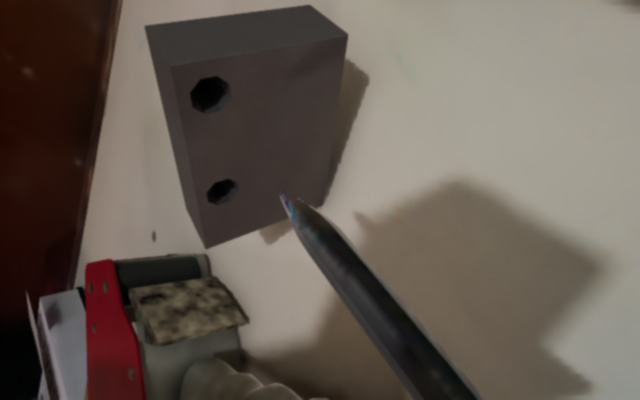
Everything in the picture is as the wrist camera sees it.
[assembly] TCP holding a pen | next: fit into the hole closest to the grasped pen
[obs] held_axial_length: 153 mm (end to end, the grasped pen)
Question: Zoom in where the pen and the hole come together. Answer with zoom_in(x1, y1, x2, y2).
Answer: zoom_in(140, 20, 400, 280)
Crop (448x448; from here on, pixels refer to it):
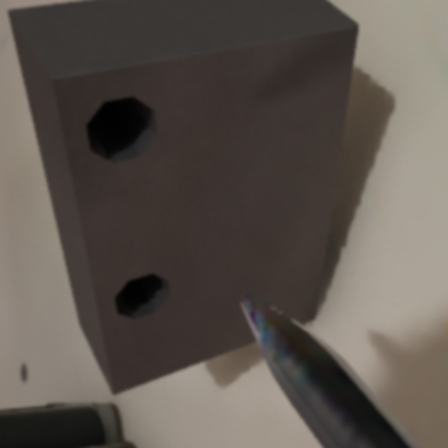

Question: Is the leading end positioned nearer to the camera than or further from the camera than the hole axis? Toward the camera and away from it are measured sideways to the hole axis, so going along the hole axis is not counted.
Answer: Further

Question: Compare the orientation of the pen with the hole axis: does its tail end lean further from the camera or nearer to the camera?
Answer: Nearer

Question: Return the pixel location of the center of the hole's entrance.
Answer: [122, 130]

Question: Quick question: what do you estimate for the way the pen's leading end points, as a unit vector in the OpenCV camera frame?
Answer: [-0.53, -0.55, 0.65]

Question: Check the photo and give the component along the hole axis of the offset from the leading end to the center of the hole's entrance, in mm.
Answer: 38

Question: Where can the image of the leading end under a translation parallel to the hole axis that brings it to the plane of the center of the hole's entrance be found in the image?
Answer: [137, 144]

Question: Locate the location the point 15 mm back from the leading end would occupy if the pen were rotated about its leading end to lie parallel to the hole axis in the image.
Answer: [302, 379]
